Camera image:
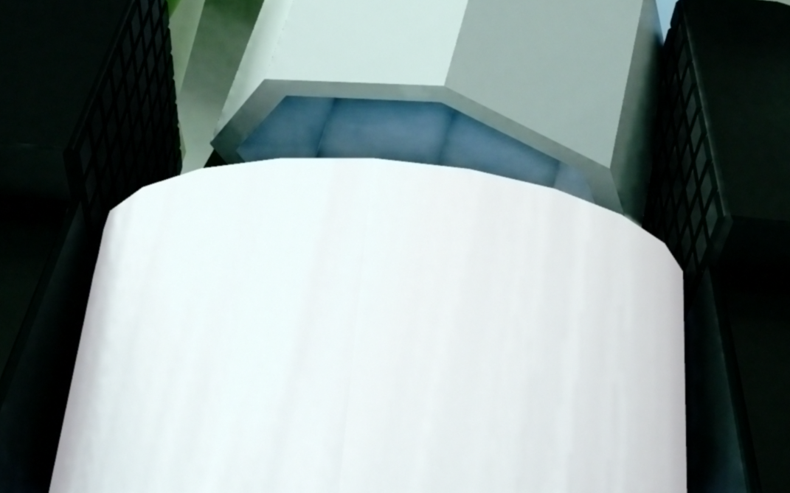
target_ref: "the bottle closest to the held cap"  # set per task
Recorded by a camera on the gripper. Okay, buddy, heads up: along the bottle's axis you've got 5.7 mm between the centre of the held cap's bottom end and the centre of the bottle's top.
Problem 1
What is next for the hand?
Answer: Swing the held cap's tail end 9.9 degrees left, pivoting on its leading end. Move the held cap 1.6 mm away from the camera. Then push it straight on.
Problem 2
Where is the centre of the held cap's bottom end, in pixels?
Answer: [394, 279]
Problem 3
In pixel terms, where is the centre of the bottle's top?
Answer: [423, 199]
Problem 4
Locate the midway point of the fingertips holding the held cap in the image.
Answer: [408, 127]
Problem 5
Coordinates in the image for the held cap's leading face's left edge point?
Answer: [104, 249]
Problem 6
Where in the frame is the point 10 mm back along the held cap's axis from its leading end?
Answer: [376, 471]
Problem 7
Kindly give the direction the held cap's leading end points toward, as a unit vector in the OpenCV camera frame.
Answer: [0.06, -0.92, 0.39]
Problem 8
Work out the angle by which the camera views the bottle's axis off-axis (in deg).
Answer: 64.6 degrees
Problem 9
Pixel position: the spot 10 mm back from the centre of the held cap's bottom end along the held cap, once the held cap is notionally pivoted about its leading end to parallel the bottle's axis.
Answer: [342, 464]
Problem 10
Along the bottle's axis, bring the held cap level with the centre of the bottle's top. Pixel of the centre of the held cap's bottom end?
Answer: [420, 185]
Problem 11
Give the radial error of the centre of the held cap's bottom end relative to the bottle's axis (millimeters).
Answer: 1.6 mm
